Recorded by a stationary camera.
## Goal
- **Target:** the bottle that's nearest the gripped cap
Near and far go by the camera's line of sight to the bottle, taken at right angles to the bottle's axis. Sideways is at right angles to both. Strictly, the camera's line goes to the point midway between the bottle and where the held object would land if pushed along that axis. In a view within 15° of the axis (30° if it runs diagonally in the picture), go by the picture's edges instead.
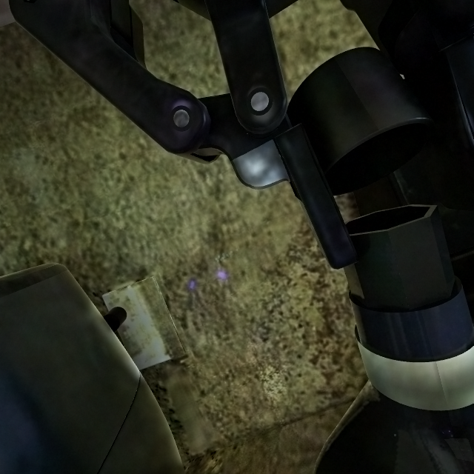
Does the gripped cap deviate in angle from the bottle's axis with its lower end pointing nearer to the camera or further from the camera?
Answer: Nearer

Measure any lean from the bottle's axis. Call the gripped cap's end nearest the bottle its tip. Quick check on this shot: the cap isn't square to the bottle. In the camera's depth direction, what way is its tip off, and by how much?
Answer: Toward the camera, 24°

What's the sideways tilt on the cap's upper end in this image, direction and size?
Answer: Left, 12°

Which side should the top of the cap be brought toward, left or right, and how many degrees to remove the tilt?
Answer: Right, 12°

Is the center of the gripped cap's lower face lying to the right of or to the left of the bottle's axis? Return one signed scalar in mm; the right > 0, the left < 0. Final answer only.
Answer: 1.3

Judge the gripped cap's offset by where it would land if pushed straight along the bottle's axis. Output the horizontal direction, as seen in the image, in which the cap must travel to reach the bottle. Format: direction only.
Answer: left

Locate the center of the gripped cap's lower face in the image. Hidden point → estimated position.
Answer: (371, 164)

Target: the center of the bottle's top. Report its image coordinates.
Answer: (381, 219)

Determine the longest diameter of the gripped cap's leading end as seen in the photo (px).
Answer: 136 px

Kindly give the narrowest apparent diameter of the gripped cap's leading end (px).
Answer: 43 px

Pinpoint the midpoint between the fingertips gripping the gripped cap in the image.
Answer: (405, 234)

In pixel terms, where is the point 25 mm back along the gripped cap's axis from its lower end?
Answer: (333, 99)

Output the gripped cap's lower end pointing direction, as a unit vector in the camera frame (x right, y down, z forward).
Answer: [0.30, 0.90, -0.33]

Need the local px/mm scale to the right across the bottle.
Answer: 4.0

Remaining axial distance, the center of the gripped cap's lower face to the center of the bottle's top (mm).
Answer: 15.6 mm

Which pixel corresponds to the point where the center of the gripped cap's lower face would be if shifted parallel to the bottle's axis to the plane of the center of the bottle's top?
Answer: (385, 217)

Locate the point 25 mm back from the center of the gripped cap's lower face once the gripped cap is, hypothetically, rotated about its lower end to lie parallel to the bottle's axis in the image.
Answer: (346, 73)
